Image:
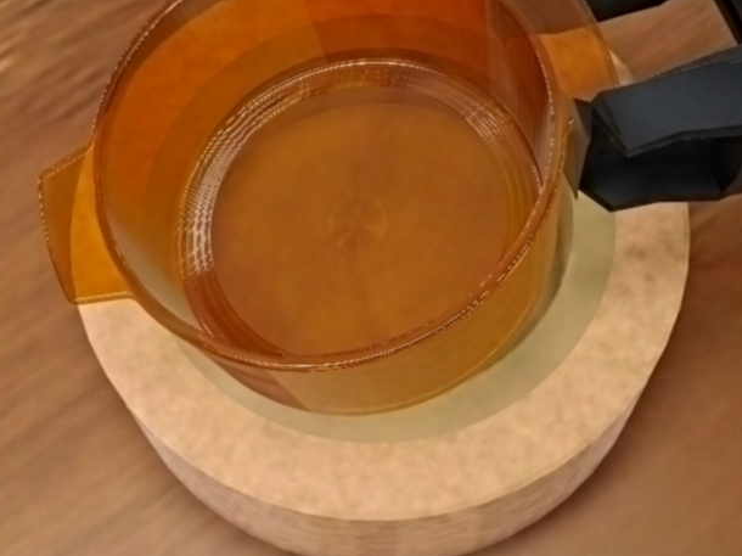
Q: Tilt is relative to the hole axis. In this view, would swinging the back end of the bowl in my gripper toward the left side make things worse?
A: Yes

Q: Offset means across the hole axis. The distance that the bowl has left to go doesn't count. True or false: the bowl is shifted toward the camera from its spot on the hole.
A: True

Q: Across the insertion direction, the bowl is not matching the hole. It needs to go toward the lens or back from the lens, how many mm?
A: Back from the lens, 9.8 mm.

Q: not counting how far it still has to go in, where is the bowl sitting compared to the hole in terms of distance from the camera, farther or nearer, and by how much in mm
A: nearer, 9.8 mm

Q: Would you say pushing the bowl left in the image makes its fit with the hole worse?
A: Yes

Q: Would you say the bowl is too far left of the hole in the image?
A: Yes
